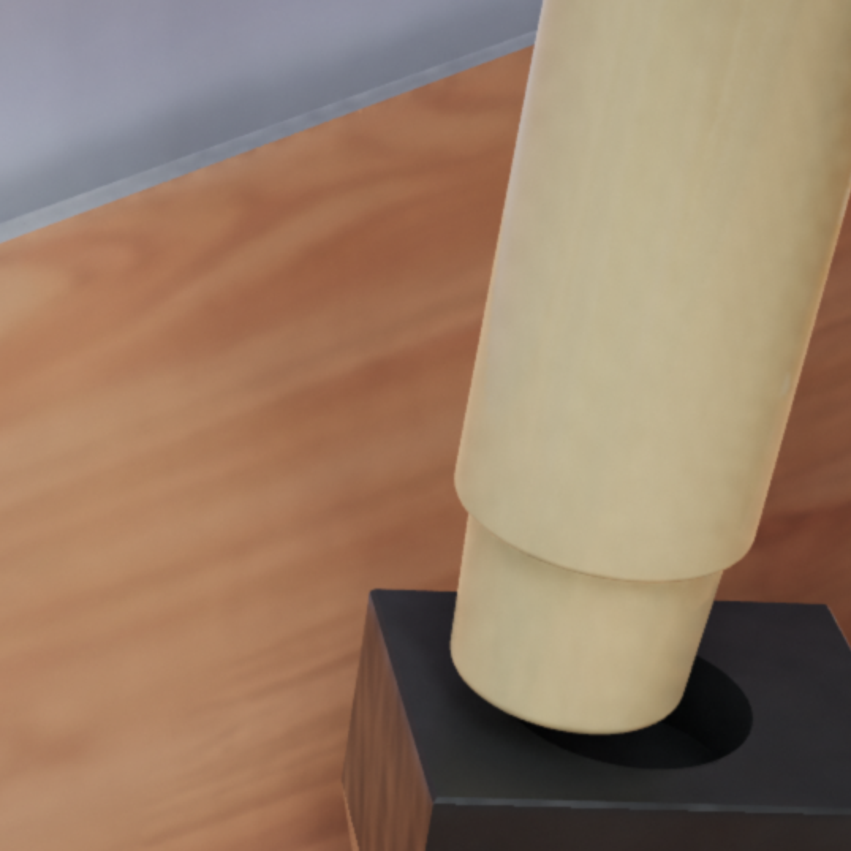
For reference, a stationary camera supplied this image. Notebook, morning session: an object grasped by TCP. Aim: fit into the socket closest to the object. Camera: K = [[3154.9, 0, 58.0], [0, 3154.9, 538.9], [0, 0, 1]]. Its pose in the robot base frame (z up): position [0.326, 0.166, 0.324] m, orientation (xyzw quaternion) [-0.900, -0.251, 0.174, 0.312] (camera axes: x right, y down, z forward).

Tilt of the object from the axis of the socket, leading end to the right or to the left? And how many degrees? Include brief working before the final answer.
Leading end at (564, 673)
50 mm back along its center line: (662, 250)
If it were straight, that would be at (644, 247)
The difference has a component of 17.8 px to the right
At about 10.25 px/mm, that's 17.8 / 10.25 = 1.7 mm
Its tail end leans asin(1.7 / 50) = 2° that way, so its leading end points to the left
Answer: 2 degrees left
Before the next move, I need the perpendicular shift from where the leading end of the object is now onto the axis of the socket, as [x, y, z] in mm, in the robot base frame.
[4.6, 6.3, -2.7]
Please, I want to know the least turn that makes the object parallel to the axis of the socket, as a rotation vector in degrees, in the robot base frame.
[1, -2, 1]
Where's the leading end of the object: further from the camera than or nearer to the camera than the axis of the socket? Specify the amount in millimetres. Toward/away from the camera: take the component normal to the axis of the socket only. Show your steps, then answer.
Leading end at (564, 673), socket at (624, 697)
Gap along the axis ≈ 4.3 mm
Pushed straight in, it lands at (558, 707)
Its miss has a component of 22.7 px nearer to the camera
Scale that way ≈ 4.8 px/mm
Offset = 22.7 / 4.8 = 4.7 mm
Answer: 4.7 mm nearer
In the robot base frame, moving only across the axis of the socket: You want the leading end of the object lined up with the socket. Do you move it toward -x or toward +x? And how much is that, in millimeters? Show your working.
Move to the right ≈ 6.7 mm, along [0.93, 0.33, -0.14]
Move further from the camera ≈ 4.7 mm, along [-0.36, 0.85, -0.37]
x: 6.7 × 0.93 + 4.7 × -0.36 = 4.5 mm
Answer: 4.5 mm +x
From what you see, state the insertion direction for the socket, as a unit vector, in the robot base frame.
[0.00, -0.40, -0.92]
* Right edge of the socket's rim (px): (752, 722)
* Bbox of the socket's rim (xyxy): [497, 630, 752, 769]
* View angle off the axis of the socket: 59 degrees
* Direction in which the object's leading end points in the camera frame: [-0.11, 0.86, 0.50]
